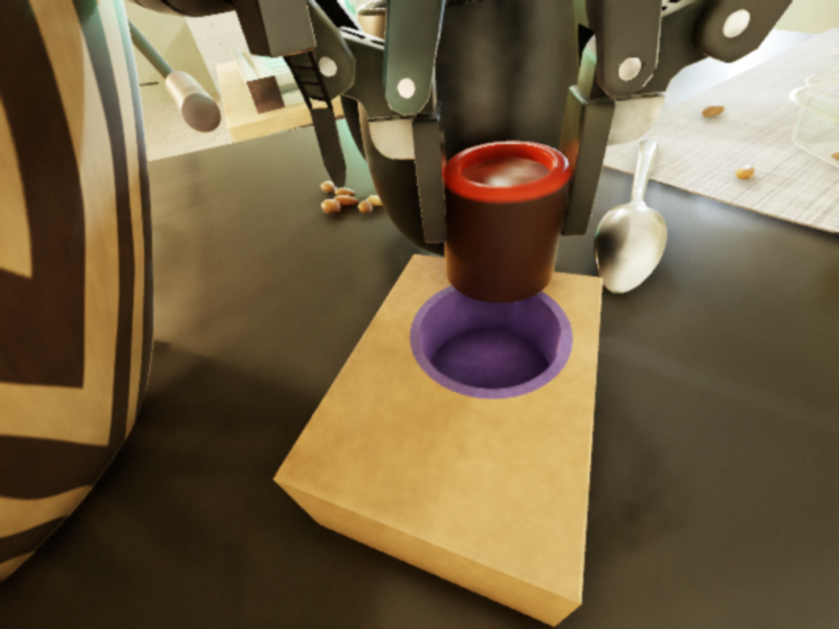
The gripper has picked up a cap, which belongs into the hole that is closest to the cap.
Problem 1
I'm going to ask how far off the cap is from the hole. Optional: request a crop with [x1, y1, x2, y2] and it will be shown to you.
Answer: [270, 130, 680, 540]
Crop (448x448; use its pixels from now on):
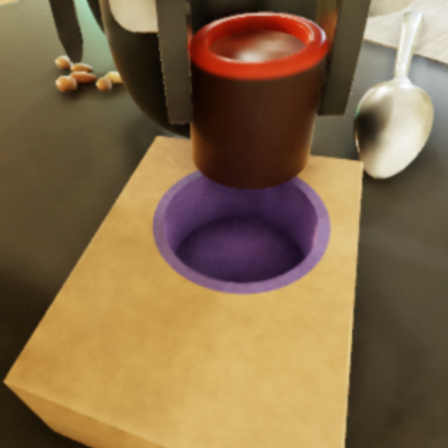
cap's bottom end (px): (248, 150)
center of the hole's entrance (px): (238, 217)
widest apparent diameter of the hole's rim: 155 px
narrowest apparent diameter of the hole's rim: 114 px
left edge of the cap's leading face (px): (191, 150)
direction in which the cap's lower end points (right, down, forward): [0.11, 0.71, 0.70]
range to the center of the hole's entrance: 11.6 cm
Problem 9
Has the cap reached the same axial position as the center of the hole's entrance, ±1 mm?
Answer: yes
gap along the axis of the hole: 0.0004 m
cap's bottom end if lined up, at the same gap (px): (238, 216)
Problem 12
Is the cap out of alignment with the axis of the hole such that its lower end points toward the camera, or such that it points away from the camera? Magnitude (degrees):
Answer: 0°
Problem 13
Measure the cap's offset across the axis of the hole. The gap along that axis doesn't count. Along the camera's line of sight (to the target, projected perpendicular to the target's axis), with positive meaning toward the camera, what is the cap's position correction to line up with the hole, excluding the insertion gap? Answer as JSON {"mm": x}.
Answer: {"mm": 30.4}
